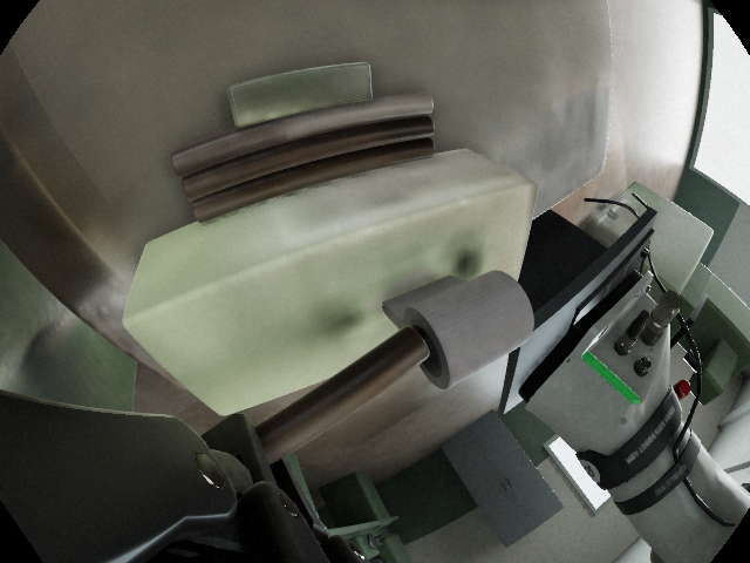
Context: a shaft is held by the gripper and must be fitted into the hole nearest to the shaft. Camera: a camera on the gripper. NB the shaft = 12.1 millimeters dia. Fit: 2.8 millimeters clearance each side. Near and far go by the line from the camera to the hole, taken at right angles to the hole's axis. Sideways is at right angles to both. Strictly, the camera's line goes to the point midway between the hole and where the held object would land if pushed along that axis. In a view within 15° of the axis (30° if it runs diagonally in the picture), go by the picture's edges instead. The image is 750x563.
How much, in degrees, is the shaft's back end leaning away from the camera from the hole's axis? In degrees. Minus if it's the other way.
0.0

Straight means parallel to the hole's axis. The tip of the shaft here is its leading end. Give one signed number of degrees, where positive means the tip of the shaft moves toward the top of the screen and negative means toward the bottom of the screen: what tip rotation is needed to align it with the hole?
-11.9

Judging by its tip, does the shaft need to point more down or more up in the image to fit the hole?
down

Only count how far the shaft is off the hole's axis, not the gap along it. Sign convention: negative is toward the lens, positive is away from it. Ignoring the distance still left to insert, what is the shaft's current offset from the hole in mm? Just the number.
-7.2

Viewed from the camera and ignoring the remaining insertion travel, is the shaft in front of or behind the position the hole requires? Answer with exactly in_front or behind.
in_front
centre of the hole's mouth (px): [424, 349]
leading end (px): [418, 340]
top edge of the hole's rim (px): [413, 324]
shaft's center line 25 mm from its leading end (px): [351, 388]
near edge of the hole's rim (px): [433, 345]
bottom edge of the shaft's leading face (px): [429, 356]
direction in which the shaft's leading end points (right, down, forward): [0.80, -0.51, 0.30]
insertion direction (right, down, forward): [0.91, -0.34, 0.26]
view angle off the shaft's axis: 72.0°
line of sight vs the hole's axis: 71.4°
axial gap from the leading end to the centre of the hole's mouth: 3.2 mm
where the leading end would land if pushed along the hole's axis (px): [427, 336]
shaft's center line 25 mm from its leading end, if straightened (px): [342, 373]
